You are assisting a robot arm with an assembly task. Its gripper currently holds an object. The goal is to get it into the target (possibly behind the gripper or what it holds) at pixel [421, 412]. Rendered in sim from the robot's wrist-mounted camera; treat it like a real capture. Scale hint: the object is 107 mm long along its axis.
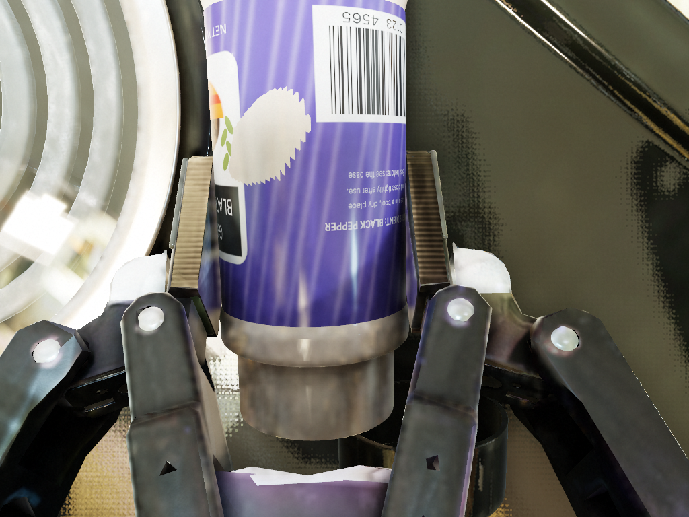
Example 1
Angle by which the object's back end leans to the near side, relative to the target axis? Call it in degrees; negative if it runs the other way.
0

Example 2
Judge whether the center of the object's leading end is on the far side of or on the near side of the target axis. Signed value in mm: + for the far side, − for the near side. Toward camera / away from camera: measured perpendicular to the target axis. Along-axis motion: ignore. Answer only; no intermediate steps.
-7.1

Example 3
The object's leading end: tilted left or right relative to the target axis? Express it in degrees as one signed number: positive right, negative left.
-1

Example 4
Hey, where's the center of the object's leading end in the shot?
(317, 405)

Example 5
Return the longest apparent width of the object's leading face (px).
153

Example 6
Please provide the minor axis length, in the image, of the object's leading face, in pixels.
64

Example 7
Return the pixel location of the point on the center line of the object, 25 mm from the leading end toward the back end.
(314, 308)

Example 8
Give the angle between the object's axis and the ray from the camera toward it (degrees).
66

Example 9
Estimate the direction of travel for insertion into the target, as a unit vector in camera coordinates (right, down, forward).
[0.03, 0.98, 0.17]

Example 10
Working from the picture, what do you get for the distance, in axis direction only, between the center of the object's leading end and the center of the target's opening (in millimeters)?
5.5

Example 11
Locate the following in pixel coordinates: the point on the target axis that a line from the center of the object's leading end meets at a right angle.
(421, 392)

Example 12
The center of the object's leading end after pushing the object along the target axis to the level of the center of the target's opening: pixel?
(318, 425)

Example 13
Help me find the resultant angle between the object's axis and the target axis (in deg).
1
